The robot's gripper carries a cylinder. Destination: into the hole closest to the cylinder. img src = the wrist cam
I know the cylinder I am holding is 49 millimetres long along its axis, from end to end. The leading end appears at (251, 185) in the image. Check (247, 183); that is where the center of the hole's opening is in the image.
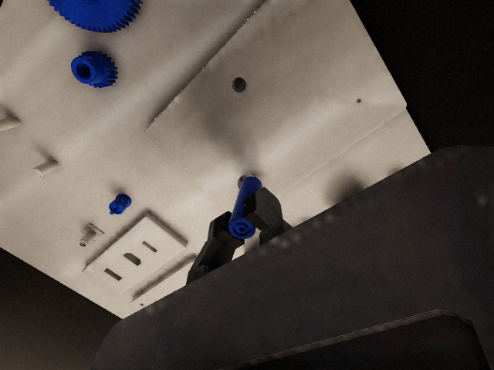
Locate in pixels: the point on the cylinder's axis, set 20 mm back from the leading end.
(248, 200)

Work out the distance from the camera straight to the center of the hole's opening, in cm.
18.6 cm

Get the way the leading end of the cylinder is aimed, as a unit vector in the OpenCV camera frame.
[0.14, -0.51, 0.85]

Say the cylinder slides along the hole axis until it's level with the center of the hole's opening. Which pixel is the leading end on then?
(252, 180)

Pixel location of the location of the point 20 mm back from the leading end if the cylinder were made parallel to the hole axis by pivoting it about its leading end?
(250, 199)

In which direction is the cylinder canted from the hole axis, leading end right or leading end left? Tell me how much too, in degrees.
5 deg right

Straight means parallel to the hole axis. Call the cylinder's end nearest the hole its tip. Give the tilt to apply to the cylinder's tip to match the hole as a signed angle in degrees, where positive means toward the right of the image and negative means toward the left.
-5°

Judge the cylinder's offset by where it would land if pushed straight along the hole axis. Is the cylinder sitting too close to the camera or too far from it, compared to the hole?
Too close

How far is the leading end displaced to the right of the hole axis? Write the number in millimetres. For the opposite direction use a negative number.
3.1

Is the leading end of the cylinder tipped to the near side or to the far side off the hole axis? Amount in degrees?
3 deg to the near side

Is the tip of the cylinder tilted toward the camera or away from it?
toward
